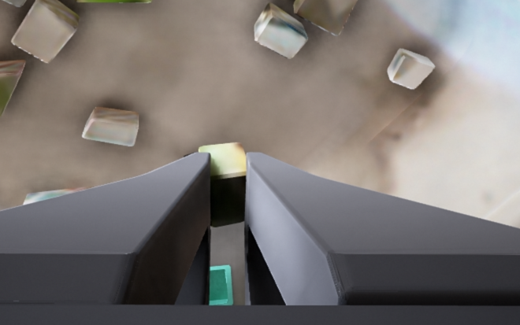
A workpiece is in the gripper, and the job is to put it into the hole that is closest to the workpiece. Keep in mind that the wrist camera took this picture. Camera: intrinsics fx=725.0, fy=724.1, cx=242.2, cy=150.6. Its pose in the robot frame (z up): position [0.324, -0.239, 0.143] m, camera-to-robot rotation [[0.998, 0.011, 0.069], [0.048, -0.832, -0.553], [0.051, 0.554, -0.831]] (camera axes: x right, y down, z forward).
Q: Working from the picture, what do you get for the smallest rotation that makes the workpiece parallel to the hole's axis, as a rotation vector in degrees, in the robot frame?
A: [-11, -1, 5]
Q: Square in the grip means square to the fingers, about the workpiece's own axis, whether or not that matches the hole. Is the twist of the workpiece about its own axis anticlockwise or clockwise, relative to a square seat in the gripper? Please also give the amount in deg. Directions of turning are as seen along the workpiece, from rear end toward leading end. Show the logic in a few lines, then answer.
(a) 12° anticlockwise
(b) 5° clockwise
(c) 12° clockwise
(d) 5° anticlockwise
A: Across its leading end, its midline runs from [205, 212] to [241, 206]
Square in the fingers, that would run from [205, 209] to [242, 209]
So it's rolled about 12° anticlockwise
=> a
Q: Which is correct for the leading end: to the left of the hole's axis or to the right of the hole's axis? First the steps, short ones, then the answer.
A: Leading end at [223, 209], hole at [204, 287]
Gap along the axis ≈ 12.5 mm
Pushed straight in, it lands at [230, 262]
Its miss has a component of 29.0 px to the right
Scale that way ≈ 5.54 px/mm
Offset = 29.0 / 5.54 = 5.2 mm
=> Right
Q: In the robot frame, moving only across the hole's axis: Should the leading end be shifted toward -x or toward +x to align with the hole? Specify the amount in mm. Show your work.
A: Move to the right ≈ -5.2 mm, along [0.99, 0.13, -0.08]
Move away from the viewer ≈ -5.5 mm, along [-0.08, -0.01, -1.00]
x: -5.2 × 0.99 + -5.5 × -0.08 = -4.7 mm
=> -x, 4.7 mm
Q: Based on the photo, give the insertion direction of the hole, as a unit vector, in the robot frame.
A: [0.13, -0.99, 0.00]
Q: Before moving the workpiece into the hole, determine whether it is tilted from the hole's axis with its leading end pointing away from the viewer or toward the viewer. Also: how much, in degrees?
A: Away, 11°
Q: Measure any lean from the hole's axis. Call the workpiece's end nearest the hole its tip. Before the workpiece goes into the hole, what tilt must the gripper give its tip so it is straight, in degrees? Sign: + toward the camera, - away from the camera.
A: +11°
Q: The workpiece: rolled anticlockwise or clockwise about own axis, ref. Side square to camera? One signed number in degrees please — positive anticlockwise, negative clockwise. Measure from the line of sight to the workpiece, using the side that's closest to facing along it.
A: 12
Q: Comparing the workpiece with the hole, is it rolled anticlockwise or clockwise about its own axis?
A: Anticlockwise
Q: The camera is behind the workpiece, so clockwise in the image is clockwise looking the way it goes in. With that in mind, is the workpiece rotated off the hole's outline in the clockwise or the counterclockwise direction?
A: It's rotated off in the counterclockwise direction.
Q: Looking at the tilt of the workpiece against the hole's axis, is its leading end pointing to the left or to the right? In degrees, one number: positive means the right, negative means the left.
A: -5
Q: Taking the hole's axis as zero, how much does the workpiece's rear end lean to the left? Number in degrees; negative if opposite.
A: -5
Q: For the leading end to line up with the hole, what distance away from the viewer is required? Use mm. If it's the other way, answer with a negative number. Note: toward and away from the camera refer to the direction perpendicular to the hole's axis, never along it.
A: -5.5
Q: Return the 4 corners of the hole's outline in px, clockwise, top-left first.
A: [182, 272], [225, 268], [228, 303], [182, 308]
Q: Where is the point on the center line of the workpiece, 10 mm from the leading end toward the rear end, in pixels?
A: [223, 169]
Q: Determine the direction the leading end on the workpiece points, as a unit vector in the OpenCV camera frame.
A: [-0.02, 0.71, 0.70]
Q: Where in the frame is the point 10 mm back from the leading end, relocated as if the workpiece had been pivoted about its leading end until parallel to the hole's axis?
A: [217, 162]
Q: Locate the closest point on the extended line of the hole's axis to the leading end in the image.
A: [196, 234]
